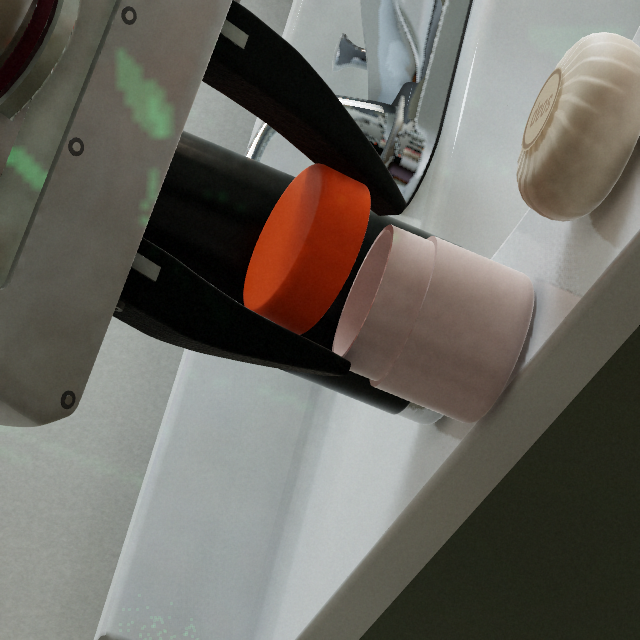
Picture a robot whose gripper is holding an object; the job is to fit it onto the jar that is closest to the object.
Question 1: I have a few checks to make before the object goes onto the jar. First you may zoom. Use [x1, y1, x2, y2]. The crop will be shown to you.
[130, 110, 470, 450]
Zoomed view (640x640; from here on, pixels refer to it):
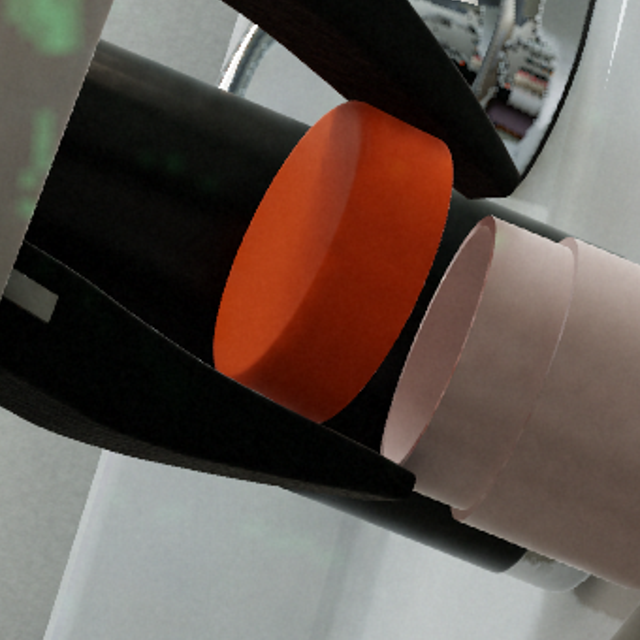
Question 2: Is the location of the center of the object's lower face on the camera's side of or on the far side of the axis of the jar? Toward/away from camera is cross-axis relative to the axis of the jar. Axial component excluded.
camera's side
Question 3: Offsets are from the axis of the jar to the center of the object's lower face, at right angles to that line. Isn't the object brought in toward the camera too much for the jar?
Yes
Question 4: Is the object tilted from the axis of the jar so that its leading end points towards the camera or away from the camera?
away
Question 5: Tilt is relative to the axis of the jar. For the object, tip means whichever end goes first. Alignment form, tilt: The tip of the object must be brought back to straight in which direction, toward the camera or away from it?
The tip must be brought back 8° toward the camera.
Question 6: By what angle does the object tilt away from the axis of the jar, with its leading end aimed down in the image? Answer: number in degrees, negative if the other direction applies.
3
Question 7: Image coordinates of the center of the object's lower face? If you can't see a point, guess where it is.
(373, 281)
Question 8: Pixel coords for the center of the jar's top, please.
(436, 347)
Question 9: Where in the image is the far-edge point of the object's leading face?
(331, 263)
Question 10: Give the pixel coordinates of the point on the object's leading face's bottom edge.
(307, 423)
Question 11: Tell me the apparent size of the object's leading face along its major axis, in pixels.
313
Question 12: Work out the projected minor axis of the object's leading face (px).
93
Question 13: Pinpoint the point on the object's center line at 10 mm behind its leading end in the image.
(324, 258)
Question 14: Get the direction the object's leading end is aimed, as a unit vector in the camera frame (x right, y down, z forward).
[0.86, 0.40, 0.30]
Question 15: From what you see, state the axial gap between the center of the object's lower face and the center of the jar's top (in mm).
16.1
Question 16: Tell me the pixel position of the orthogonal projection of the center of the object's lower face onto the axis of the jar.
(353, 313)
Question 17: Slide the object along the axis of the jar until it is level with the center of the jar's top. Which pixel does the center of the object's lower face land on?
(457, 316)
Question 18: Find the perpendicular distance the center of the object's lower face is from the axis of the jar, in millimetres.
9.5
